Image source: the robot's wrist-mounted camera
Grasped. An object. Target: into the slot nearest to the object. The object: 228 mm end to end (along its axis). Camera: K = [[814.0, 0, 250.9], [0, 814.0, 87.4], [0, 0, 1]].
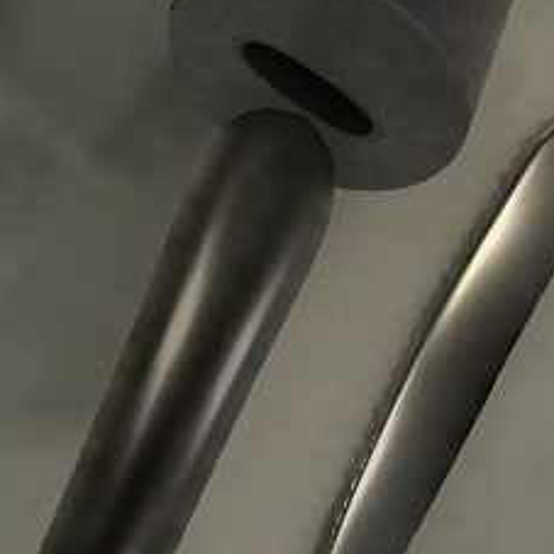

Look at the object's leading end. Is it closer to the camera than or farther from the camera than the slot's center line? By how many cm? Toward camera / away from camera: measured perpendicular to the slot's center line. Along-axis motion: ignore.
farther, 0.27 cm
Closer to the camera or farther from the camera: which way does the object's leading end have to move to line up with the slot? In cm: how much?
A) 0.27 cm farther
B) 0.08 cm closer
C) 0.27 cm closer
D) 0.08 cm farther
C
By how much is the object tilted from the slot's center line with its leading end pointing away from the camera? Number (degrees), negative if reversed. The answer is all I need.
0
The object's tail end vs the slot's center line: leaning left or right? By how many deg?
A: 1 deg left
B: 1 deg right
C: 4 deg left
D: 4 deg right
D
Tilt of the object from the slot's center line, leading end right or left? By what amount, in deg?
left, 4 deg
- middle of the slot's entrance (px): (307, 89)
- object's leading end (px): (296, 121)
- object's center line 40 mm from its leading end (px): (160, 442)
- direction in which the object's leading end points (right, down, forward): [0.35, -0.73, 0.59]
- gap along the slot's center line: 0.31 cm
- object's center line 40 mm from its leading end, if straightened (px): (136, 429)
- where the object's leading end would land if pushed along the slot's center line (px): (305, 103)
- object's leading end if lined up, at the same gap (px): (297, 107)
